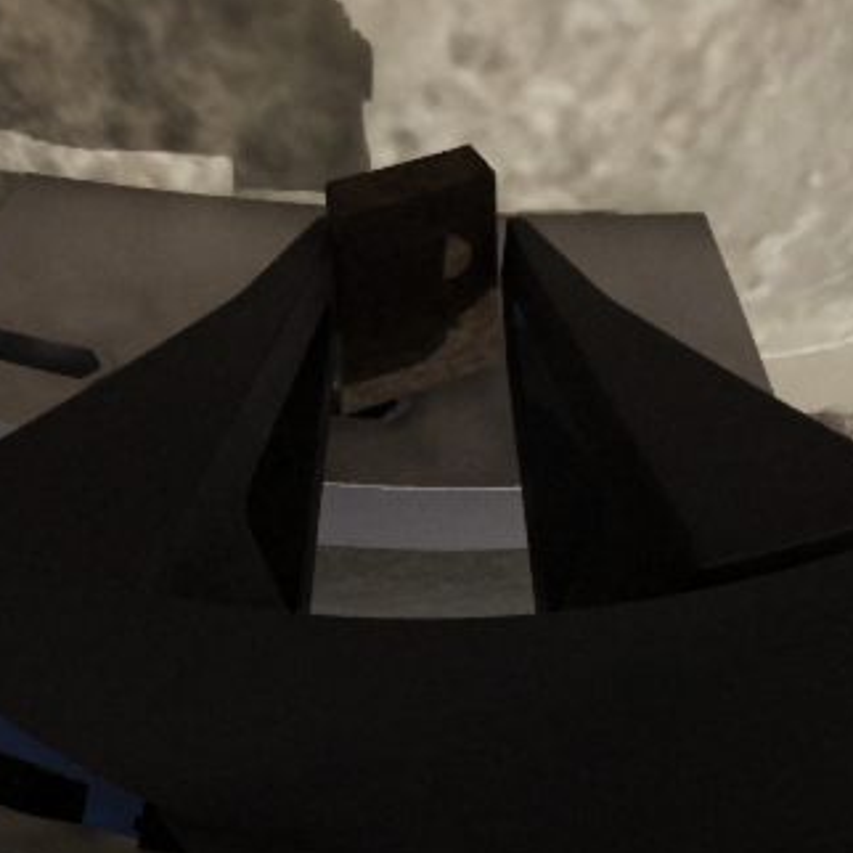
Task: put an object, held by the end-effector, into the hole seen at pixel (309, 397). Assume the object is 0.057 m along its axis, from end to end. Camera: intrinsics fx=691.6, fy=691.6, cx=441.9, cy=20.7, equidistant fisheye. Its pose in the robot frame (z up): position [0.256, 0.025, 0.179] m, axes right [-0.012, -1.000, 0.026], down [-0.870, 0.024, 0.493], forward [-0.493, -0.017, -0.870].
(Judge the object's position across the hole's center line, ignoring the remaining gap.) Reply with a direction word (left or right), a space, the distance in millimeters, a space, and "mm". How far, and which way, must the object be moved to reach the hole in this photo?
left 22.9 mm

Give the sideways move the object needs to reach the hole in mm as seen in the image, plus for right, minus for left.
-22.9 mm

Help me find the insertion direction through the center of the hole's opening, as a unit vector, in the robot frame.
[-1.00, 0.08, 0.00]

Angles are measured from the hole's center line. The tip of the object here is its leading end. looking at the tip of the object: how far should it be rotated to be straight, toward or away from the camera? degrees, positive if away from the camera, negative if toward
+4°

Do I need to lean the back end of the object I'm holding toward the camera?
Yes.

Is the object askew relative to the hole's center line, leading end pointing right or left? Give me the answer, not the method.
right

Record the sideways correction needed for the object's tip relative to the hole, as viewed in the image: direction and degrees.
Left, 4°

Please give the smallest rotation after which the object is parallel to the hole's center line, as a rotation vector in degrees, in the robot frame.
[0, -4, -4]

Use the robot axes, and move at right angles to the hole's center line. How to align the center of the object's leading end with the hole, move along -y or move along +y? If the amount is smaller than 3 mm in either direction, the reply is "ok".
+y

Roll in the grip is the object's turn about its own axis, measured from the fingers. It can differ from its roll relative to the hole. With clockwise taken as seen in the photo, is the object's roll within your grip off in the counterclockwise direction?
Yes

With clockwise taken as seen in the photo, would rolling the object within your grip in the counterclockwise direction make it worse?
Yes

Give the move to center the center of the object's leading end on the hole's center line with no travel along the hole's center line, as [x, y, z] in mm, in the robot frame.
[1.9, 22.8, 0.8]
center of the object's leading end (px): [421, 388]
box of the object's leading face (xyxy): [341, 358, 497, 415]
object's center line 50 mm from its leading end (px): [414, 208]
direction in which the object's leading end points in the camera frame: [0.00, 0.90, 0.44]
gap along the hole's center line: 0.50 cm
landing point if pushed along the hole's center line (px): [420, 399]
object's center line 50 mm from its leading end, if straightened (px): [437, 222]
